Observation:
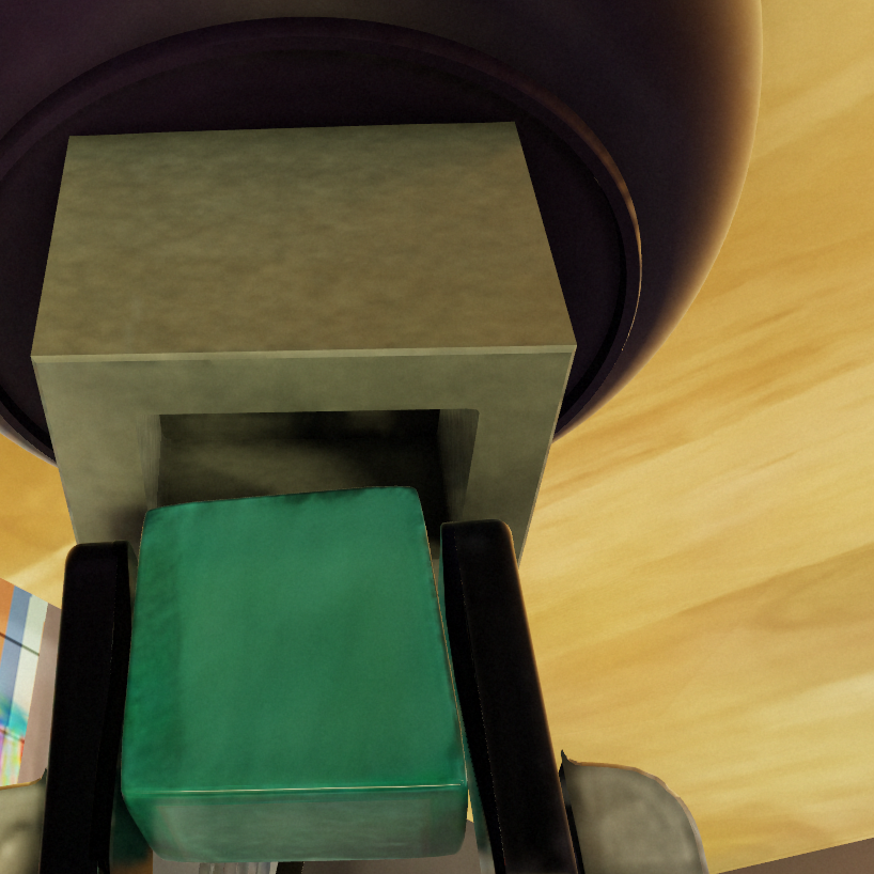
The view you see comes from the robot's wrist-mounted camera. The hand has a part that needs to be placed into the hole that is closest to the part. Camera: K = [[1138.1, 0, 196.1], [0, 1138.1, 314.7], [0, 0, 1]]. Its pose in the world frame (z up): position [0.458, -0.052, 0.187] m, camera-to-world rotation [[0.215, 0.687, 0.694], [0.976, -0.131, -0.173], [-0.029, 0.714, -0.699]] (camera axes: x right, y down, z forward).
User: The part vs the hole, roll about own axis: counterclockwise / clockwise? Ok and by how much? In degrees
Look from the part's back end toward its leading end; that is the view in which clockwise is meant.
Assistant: Counterclockwise, 6°
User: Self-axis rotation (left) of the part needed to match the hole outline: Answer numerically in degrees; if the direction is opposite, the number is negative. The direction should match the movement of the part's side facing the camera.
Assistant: -6
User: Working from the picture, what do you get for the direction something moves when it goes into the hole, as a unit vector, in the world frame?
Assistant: [0.00, 0.00, -1.00]
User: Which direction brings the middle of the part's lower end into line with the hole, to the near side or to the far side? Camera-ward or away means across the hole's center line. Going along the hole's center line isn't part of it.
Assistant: Near side
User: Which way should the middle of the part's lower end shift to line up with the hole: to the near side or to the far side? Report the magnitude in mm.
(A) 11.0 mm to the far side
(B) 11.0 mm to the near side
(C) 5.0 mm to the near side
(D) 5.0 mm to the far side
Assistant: C
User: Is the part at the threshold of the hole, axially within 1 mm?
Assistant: No
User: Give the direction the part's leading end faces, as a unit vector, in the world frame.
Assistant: [-0.06, 0.01, -1.00]
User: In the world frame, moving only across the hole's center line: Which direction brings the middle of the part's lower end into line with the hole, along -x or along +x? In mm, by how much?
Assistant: -x, 4.7 mm
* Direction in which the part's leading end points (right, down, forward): [0.02, -0.76, 0.65]
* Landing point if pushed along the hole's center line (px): [289, 516]
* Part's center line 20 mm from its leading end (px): [295, 702]
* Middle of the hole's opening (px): [304, 492]
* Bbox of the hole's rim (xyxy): [132, 408, 482, 562]
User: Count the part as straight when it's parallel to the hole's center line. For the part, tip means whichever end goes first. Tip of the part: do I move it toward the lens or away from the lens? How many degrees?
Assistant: Away from the lens, 3°
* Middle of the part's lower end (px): [290, 543]
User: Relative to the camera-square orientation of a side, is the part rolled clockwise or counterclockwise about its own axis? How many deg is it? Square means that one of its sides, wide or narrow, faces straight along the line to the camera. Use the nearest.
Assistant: Counterclockwise, 5°
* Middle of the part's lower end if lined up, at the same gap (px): [305, 519]
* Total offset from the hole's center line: 5.4 mm
